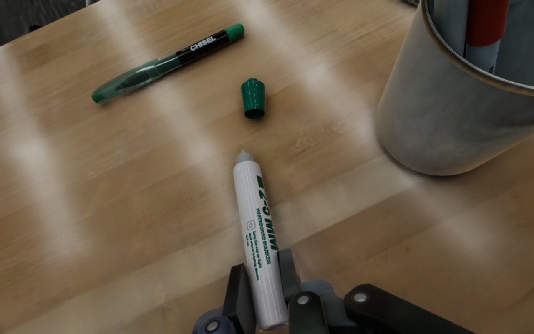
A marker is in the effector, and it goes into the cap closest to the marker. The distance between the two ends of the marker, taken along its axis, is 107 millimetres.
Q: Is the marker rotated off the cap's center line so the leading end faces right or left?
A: left

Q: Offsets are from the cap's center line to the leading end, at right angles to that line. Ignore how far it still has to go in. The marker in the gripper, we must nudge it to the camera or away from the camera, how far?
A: To the camera, 2.2 mm.

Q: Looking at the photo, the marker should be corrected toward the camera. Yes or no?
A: Yes

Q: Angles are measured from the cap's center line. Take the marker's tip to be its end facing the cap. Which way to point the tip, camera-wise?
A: Toward the camera.

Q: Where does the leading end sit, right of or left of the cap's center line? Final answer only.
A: left

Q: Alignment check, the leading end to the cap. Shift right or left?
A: right
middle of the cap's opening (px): (254, 114)
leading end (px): (242, 150)
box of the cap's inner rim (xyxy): [245, 108, 264, 118]
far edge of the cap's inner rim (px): (254, 118)
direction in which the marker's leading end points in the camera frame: [-0.20, -0.79, 0.59]
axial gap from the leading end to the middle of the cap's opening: 26.3 mm
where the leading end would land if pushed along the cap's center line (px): (240, 116)
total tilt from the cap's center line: 18 deg
